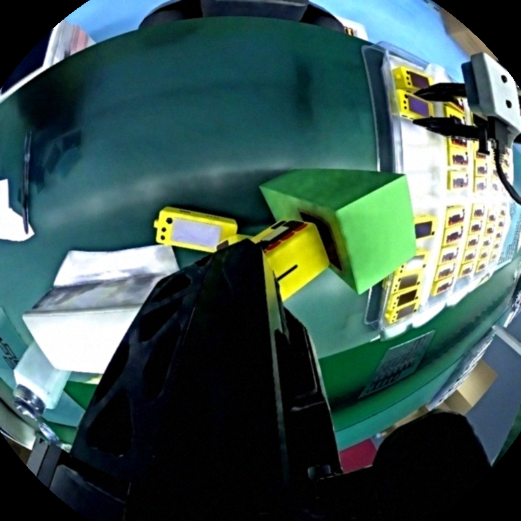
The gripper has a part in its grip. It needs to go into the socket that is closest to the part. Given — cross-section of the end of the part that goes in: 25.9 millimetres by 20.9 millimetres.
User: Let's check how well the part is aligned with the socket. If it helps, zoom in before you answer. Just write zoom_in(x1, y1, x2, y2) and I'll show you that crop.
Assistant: zoom_in(240, 180, 360, 300)
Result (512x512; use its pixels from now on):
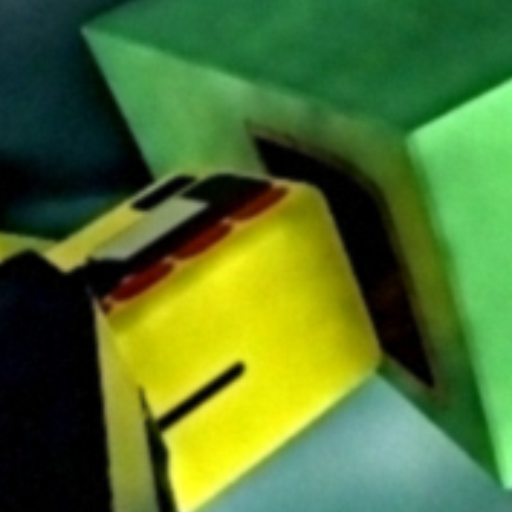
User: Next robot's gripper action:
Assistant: Swing the part's rear end 6° up in the image and 12° away from the camera, pivoting on its leading end. Shift the part 2.6 mm down in the image. Then push it straight in.
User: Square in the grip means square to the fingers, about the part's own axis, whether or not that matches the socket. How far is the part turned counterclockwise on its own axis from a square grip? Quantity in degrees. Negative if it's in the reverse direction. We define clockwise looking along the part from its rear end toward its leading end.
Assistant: -1
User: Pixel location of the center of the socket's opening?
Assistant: (340, 252)
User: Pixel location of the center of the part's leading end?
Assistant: (285, 253)
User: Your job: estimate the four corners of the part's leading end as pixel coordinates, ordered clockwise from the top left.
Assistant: (187, 159), (327, 179), (393, 361), (254, 307)
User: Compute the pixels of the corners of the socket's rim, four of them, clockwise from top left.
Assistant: (249, 127), (371, 187), (439, 397), (318, 297)
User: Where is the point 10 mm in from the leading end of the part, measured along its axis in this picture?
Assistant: (210, 305)
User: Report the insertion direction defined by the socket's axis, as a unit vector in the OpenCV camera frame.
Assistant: [0.88, -0.48, -0.01]
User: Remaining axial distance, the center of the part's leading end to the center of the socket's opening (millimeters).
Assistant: 5.2 mm
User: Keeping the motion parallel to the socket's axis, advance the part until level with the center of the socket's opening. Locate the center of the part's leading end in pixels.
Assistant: (327, 229)
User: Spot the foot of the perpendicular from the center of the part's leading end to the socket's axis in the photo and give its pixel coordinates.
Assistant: (297, 275)
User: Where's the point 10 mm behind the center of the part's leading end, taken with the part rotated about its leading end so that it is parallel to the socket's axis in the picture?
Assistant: (201, 299)
